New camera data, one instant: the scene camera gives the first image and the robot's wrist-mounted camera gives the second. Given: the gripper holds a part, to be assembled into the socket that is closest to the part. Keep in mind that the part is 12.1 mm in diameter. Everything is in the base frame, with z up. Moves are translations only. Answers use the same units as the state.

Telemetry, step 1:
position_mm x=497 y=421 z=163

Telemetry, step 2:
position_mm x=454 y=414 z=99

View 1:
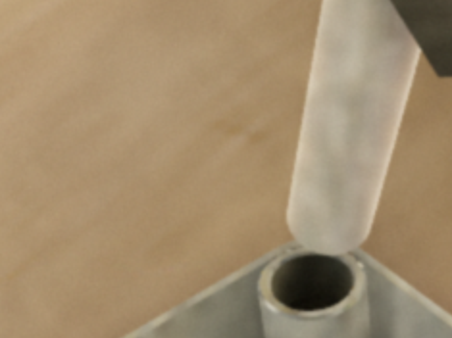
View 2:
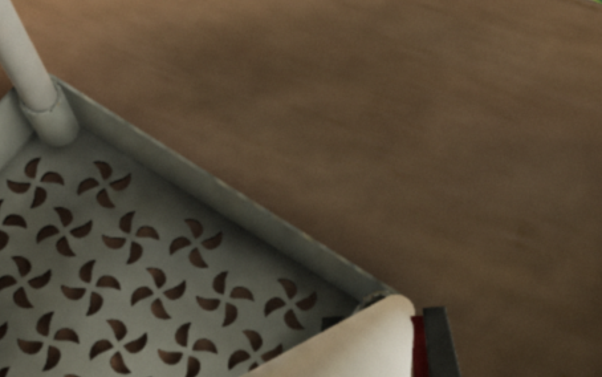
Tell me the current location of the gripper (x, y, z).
x=454 y=414 z=99
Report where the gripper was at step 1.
x=497 y=421 z=163
